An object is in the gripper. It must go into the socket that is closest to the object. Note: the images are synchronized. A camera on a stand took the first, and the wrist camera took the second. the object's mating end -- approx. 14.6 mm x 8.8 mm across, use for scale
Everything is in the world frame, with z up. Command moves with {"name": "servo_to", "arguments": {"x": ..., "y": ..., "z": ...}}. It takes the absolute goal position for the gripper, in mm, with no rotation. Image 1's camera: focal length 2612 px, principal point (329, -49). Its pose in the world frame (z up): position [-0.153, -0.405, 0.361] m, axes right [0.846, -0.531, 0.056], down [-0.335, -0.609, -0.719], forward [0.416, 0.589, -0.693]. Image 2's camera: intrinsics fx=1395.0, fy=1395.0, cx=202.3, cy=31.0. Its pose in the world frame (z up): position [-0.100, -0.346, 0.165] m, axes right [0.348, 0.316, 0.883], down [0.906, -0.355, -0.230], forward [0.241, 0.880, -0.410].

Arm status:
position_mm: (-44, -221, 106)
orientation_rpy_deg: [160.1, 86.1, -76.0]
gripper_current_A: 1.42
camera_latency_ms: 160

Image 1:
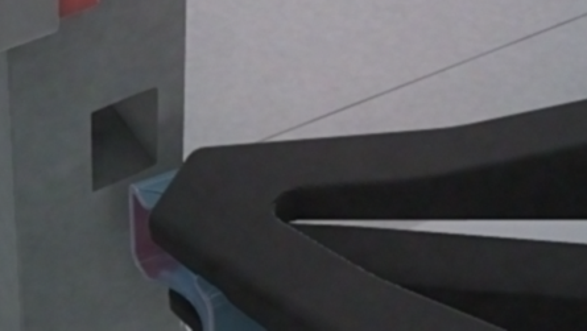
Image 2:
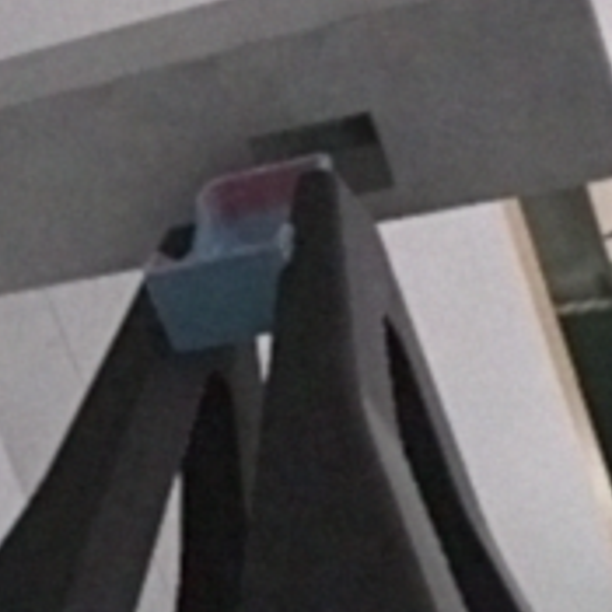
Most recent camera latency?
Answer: 160 ms

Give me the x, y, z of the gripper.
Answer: (-44, -221, 106)
